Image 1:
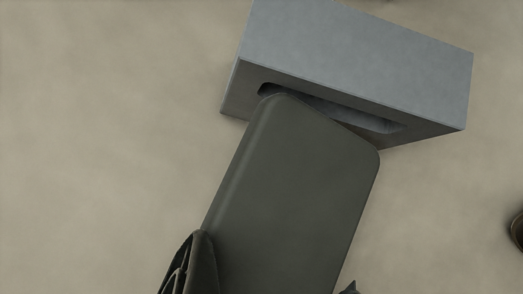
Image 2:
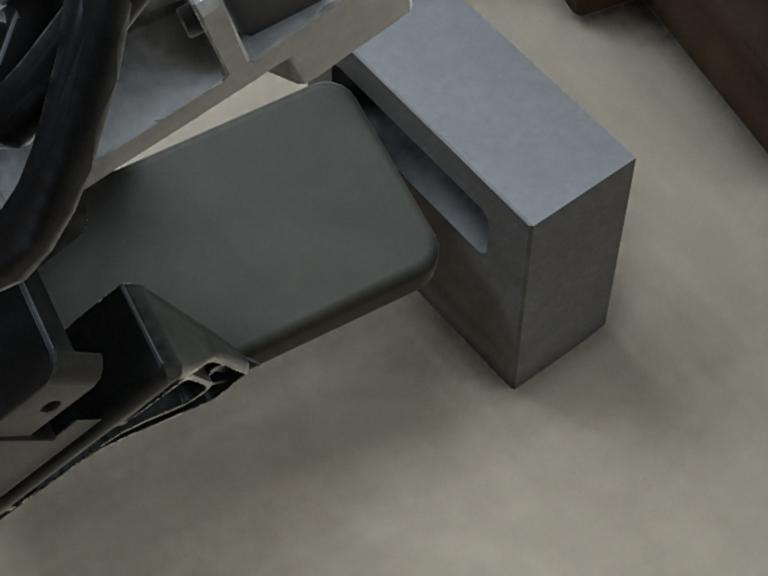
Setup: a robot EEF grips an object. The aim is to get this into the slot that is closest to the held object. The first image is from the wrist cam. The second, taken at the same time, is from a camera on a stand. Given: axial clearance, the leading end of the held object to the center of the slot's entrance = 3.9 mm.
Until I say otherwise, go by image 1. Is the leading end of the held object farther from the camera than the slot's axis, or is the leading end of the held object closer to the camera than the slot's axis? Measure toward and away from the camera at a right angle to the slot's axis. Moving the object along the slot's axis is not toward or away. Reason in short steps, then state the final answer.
Image 1: leading end at (327, 121), slot at (331, 110)
Image 2: leading end at (394, 172), slot at (407, 157)
Let g be the gap along the axis, d the offset away from image 1's camera, and s the offset to the right in image 1
s ≈ -0.8 mm
In image 1 it looks 4.4 mm out along the axis: 0.94 g + 0.34 d = 4.4
In image 2 it looks 1.3 mm across the axis (down is positive): 0.78 d + 0.62 s = 1.3
Solving: g = 3.8 mm, d = 2.3 mm
Answer: farther
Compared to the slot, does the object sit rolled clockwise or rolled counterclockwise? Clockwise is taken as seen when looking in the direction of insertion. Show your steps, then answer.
Across its leading end, its midline runs from (276, 90) to (371, 148)
Matched to the slot, that would run from (272, 93) to (378, 147)
So it's rolled about 11° clockwise
Answer: clockwise
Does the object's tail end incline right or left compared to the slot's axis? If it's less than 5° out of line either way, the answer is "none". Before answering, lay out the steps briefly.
Leading end at (327, 121)
50 mm back along its center line: (275, 244)
If it were straight, that would be at (300, 253)
The difference has a component of 25.8 px left
At about 2.83 px/mm, that's 25.8 / 2.83 = 9.1 mm
Its tail end leans asin(9.1 / 50) = 10° that way, so its leading end points right
Answer: left
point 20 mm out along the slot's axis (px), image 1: (321, 160)
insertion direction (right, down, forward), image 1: [0.23, -0.95, 0.19]
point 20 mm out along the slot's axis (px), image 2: (338, 201)
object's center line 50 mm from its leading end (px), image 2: (199, 261)
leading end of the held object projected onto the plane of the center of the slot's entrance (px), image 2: (407, 164)
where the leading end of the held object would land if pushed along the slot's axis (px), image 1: (329, 112)
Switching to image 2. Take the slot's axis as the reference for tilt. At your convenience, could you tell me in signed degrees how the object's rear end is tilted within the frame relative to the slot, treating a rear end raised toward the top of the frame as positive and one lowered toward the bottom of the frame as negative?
+7°
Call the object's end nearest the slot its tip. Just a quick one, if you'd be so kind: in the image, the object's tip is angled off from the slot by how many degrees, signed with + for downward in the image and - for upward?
+7°
